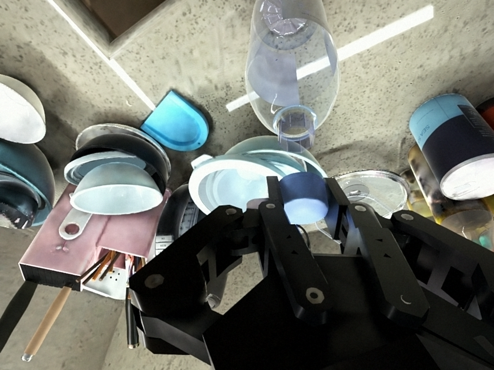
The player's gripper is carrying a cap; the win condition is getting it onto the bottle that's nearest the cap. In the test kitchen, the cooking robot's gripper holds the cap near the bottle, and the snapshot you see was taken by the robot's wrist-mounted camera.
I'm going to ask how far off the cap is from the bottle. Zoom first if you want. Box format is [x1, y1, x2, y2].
[190, 110, 340, 260]
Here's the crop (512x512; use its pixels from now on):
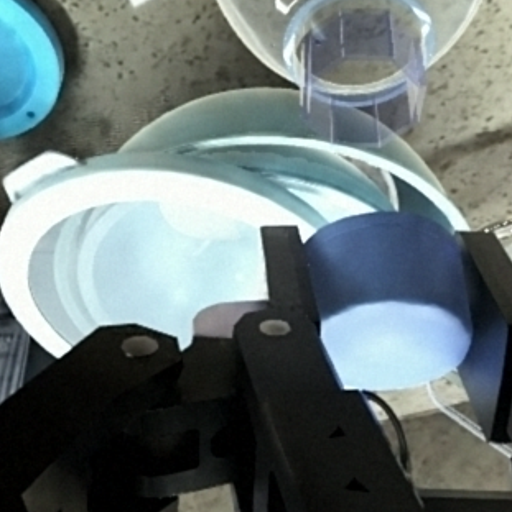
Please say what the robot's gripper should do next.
Move the cap 13.4 mm toward the viewer. Then slide it straight on.
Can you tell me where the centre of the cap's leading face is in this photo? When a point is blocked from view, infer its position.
(376, 264)
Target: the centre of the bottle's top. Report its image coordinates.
(362, 103)
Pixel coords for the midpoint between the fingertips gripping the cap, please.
(370, 275)
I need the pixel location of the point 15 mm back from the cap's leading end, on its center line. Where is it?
(383, 332)
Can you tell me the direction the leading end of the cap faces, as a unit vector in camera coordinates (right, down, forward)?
[0.04, -0.78, 0.62]
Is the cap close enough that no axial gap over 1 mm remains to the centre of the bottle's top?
no
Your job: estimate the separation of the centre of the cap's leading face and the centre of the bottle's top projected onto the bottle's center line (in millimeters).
29.4 mm
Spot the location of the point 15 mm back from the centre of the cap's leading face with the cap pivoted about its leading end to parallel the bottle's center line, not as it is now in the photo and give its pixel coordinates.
(381, 330)
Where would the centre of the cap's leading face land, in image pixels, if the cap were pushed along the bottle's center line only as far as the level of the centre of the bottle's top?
(367, 153)
